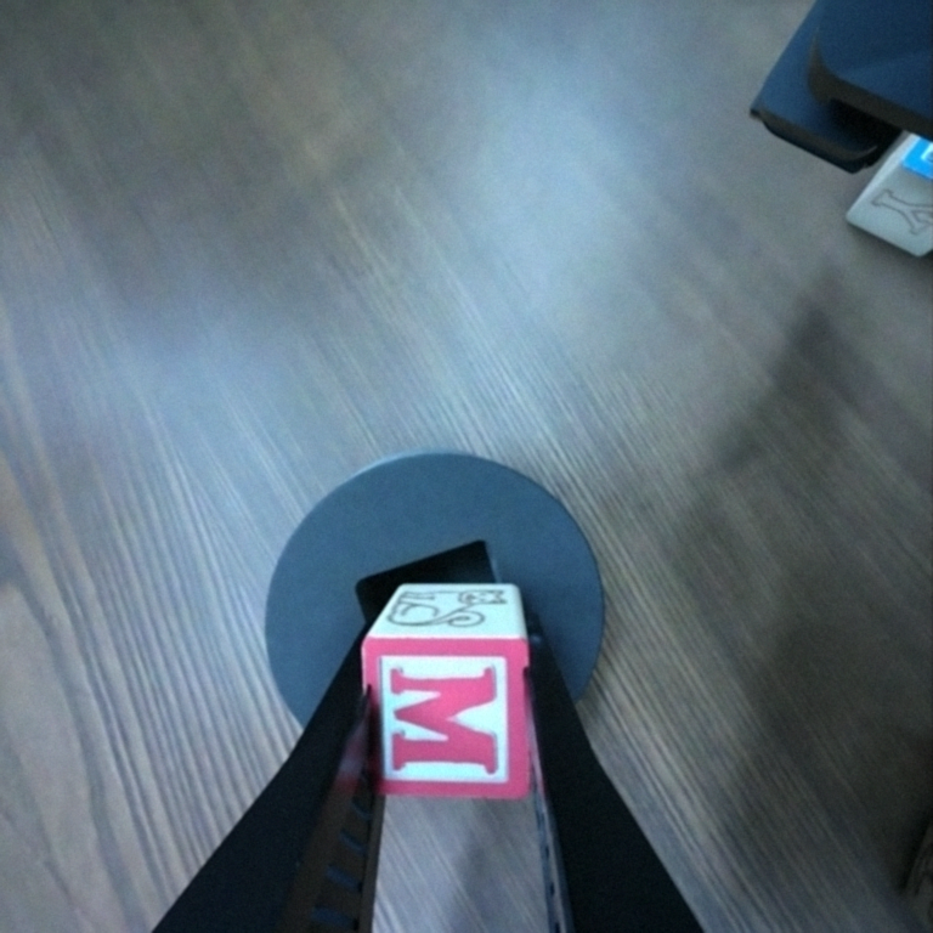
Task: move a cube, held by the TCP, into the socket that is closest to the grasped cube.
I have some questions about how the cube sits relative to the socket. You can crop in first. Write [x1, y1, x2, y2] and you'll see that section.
[230, 460, 560, 790]
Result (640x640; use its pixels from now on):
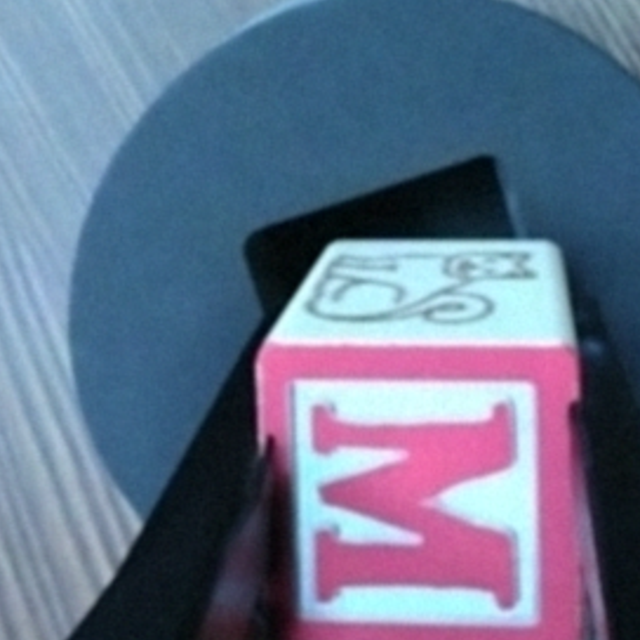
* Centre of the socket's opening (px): (410, 317)
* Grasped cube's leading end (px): (444, 357)
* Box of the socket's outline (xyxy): [236, 148, 575, 485]
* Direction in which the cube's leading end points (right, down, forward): [0.06, -0.05, 1.00]
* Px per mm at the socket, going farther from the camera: 7.4
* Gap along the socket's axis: 5.0 mm
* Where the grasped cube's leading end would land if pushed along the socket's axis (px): (441, 339)
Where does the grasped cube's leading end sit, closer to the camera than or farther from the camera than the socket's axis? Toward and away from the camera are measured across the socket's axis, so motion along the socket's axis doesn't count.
Farther
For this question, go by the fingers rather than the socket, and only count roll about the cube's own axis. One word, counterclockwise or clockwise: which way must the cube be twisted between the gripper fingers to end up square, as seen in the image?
counterclockwise
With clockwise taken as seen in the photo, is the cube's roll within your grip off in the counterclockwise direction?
No
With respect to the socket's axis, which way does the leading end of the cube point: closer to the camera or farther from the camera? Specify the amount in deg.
Farther, 3°
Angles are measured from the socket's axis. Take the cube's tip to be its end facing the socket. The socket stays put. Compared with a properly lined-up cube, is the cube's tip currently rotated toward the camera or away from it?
The tip is rotated 3° away from the camera.
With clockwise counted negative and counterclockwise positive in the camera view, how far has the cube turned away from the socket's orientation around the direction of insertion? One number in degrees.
-16°
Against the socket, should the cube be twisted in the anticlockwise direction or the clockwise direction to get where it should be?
anticlockwise
